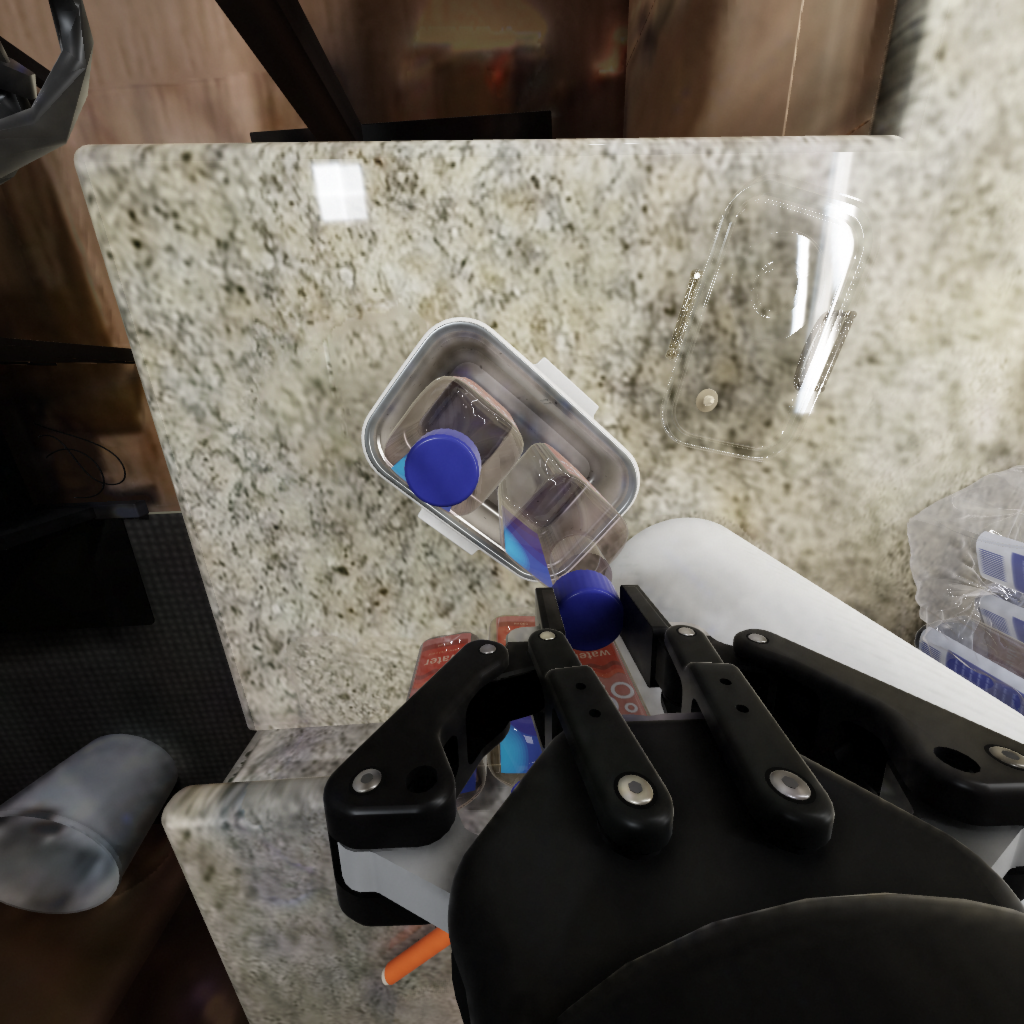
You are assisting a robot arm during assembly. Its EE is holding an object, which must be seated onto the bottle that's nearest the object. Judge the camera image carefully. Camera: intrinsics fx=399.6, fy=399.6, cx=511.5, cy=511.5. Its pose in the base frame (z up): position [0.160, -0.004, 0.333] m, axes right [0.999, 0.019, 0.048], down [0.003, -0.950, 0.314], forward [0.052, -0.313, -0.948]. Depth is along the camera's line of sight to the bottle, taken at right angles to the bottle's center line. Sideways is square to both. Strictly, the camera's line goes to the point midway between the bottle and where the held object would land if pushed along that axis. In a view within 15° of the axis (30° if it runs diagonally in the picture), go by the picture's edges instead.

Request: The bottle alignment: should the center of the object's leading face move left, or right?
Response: right
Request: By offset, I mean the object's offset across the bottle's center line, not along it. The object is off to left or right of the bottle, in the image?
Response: Left
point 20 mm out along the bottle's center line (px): (595, 602)
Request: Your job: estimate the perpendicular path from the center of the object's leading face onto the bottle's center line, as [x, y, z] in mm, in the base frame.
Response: [1.4, 8.4, 0.0]
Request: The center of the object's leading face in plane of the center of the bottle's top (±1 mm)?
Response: no
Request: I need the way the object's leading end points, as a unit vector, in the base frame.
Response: [0.03, -0.01, -1.00]
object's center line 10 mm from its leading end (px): (586, 613)
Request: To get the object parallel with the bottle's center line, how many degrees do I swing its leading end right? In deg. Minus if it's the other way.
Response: -1.6
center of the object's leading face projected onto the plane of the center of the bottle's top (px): (579, 595)
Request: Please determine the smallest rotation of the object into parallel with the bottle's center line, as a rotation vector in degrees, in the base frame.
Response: [0, 2, 0]
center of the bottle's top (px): (584, 578)
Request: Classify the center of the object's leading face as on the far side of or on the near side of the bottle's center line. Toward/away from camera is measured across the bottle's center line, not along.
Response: far side
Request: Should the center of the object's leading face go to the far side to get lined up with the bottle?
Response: no
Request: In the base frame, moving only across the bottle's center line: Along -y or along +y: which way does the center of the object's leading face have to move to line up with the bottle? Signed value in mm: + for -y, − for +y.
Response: -8
